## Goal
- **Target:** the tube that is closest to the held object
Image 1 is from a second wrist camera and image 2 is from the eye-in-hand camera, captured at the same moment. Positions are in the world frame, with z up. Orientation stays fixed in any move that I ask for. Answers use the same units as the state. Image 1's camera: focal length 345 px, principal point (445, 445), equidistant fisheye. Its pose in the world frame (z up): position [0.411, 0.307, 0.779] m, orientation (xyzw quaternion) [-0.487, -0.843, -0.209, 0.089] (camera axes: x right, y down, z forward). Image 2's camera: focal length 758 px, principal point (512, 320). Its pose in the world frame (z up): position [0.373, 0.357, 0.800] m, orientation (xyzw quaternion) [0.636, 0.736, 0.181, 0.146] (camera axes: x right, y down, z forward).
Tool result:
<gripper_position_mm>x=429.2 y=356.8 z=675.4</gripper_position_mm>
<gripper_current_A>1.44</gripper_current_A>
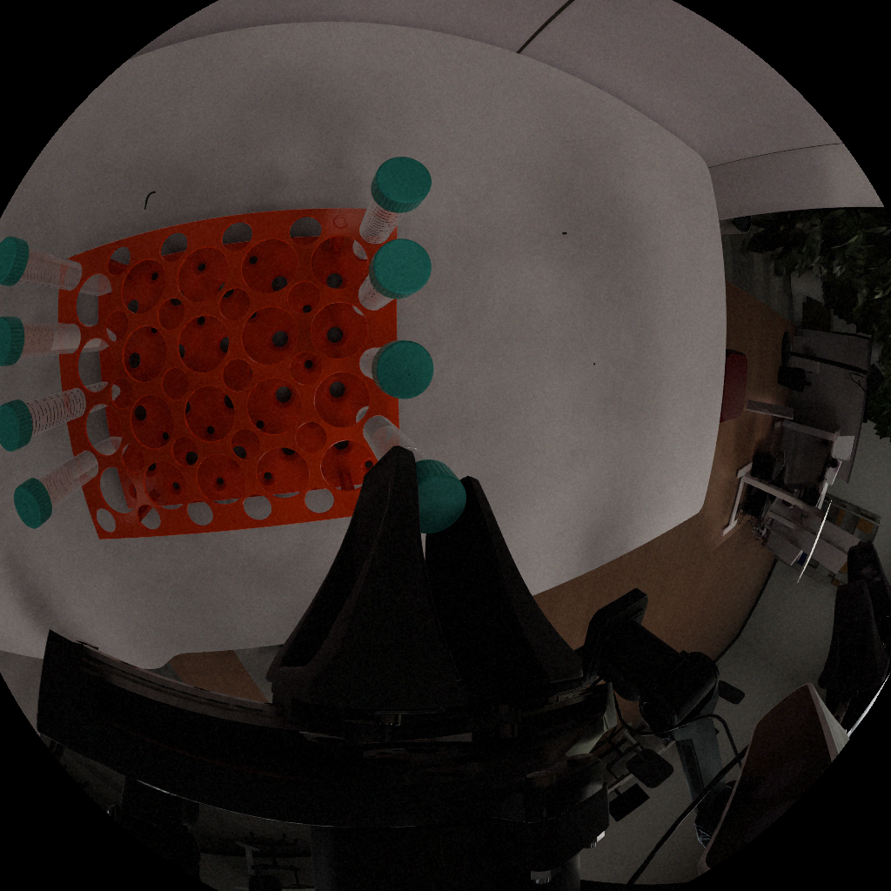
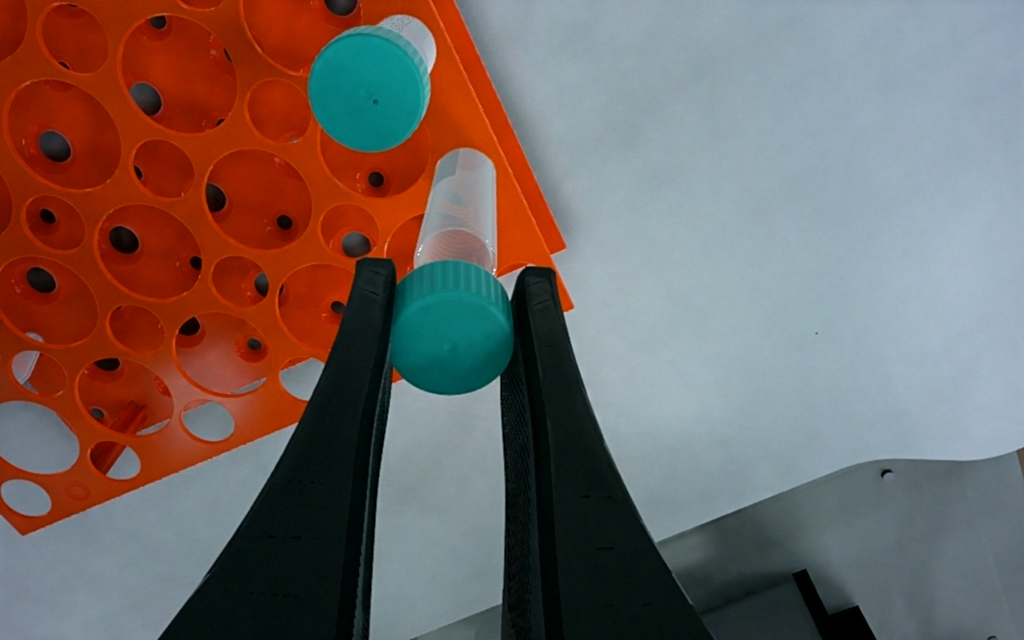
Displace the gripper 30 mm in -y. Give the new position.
x=429.2 y=326.8 z=675.4
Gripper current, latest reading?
1.44 A
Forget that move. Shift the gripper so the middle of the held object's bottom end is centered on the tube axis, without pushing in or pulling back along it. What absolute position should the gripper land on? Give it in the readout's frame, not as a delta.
x=428.8 y=356.6 z=675.4
